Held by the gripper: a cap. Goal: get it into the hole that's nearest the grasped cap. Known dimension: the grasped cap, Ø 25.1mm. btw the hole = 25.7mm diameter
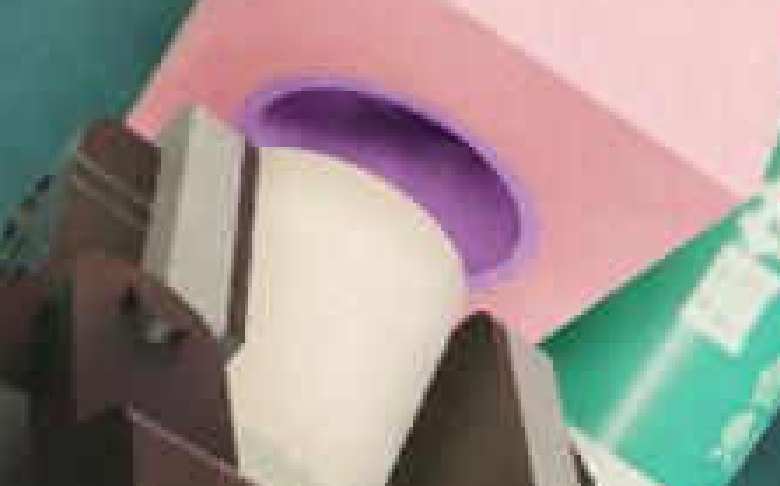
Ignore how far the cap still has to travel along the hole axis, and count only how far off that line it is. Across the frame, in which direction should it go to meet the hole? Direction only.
right

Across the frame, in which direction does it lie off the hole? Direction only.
left

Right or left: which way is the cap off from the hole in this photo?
It's off to the left.

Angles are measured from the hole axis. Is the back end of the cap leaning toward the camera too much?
Yes

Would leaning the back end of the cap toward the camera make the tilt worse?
Yes

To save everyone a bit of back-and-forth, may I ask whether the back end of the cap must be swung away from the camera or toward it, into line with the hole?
Away
